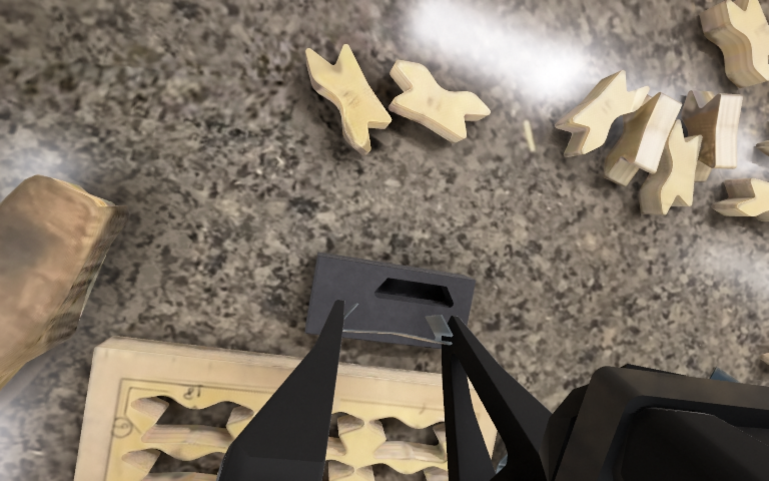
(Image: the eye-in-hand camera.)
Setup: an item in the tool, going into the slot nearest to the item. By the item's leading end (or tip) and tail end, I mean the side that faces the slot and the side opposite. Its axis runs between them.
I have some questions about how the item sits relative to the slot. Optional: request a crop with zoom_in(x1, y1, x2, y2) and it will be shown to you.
zoom_in(280, 160, 560, 440)
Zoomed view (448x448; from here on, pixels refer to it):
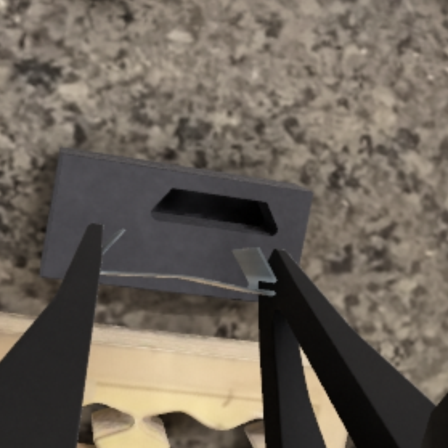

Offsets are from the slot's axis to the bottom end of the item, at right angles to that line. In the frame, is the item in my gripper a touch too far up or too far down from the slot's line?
down

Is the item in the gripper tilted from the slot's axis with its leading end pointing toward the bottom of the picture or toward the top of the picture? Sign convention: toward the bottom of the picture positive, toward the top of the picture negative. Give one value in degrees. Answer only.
18

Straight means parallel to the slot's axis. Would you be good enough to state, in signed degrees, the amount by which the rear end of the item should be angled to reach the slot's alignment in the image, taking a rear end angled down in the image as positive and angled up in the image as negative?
+18°

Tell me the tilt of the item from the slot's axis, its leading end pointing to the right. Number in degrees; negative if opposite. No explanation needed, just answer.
0

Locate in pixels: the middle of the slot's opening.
[217, 211]

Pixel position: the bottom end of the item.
[172, 261]

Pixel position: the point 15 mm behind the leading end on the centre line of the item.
[183, 261]

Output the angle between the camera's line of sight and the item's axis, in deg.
11

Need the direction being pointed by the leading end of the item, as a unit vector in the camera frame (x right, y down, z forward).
[-0.18, 0.22, 0.96]

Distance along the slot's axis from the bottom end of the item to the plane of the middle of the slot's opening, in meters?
0.040 m

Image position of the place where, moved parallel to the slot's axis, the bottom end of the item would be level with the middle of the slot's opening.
[151, 226]
